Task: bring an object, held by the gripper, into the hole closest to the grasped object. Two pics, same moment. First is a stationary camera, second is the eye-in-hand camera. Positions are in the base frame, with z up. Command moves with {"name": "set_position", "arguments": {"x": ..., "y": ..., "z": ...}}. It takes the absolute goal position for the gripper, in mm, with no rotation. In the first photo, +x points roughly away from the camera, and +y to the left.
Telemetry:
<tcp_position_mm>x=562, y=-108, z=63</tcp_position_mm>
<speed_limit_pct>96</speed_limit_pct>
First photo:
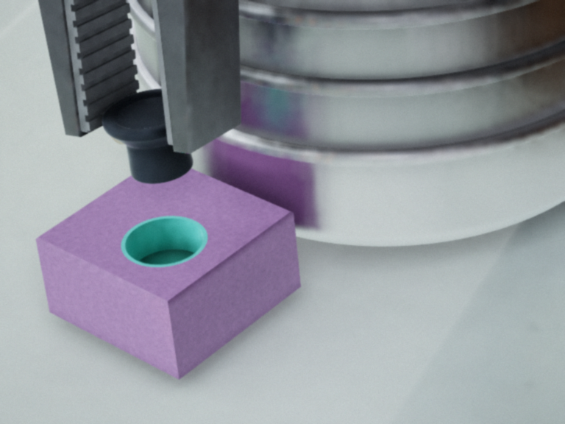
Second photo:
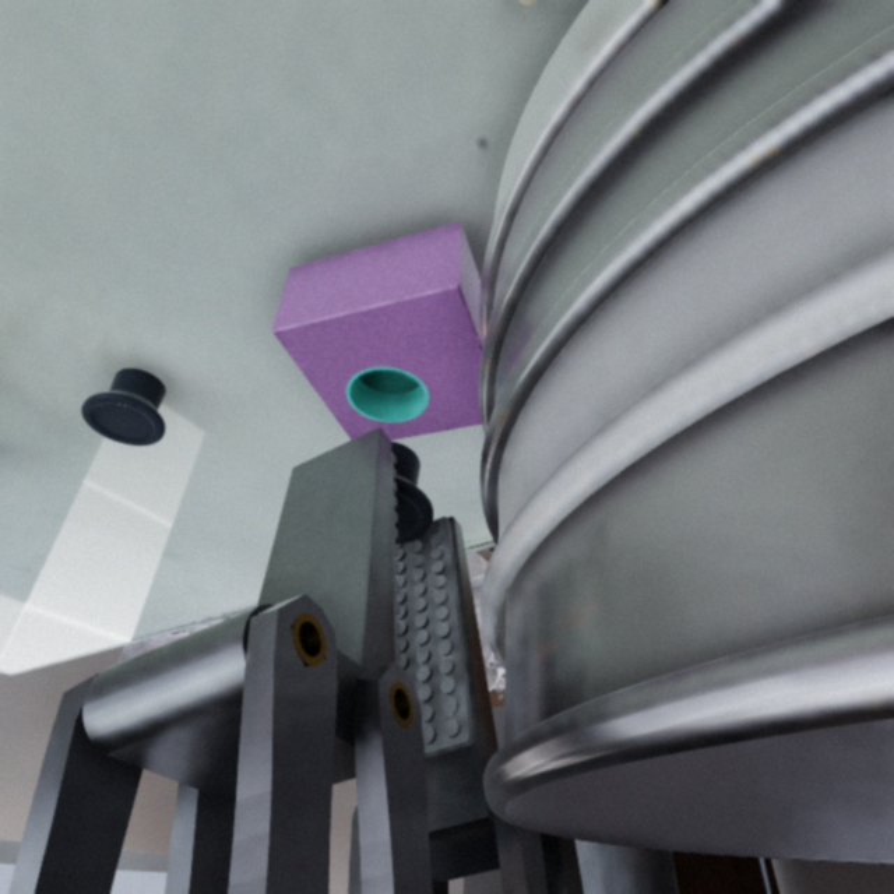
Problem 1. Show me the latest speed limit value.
96%

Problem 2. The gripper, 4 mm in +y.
{"name": "set_position", "arguments": {"x": 562, "y": -104, "z": 63}}
